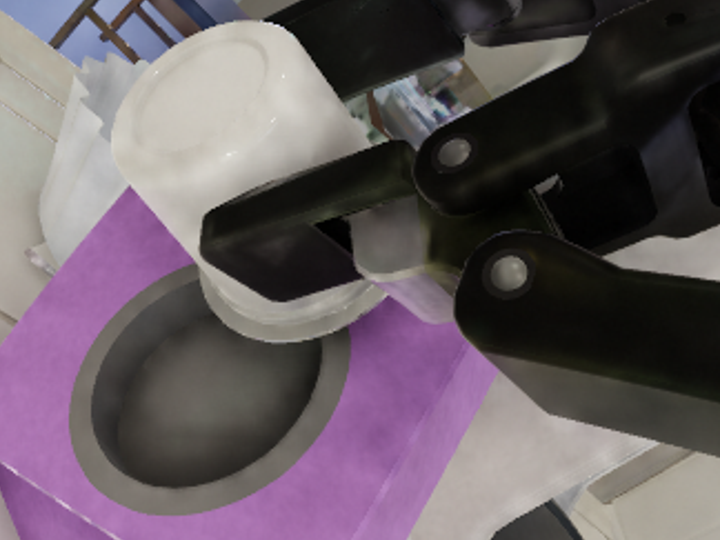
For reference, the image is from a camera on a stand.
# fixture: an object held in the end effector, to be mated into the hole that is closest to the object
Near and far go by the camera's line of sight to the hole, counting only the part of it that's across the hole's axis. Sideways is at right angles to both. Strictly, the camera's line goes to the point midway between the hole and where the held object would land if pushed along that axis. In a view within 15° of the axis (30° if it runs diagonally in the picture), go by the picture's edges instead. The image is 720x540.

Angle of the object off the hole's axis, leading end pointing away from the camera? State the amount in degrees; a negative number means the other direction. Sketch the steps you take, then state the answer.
If it were straight, the object would be seen about 47° from end-on
It's seen about 41° from end-on
Its rear end leans 47 - 41 = 6° toward the camera, so its leading end points away from the camera
So: 6
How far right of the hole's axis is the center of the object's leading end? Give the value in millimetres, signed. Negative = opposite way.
32.4
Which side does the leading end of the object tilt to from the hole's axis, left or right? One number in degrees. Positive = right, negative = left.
10
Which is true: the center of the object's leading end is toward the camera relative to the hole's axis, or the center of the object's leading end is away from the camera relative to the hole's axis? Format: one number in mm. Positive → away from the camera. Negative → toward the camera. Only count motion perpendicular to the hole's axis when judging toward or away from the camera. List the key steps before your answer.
Leading end at (307, 233), hole at (199, 372)
Gap along the axis ≈ 5.8 mm
Pushed straight in, it lands at (315, 252)
Its miss has a component of 47.4 px away from the camera
Scale that way ≈ 3.56 px/mm
Offset = 47.4 / 3.56 = 13.3 mm
So: 13.3
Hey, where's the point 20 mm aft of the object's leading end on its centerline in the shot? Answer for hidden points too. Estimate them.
(264, 177)
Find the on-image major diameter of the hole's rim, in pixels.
253
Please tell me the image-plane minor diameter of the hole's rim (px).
188
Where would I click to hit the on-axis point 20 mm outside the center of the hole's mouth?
(155, 312)
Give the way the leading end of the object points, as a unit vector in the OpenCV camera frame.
[0.35, 0.29, 0.89]
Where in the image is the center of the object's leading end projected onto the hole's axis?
(187, 355)
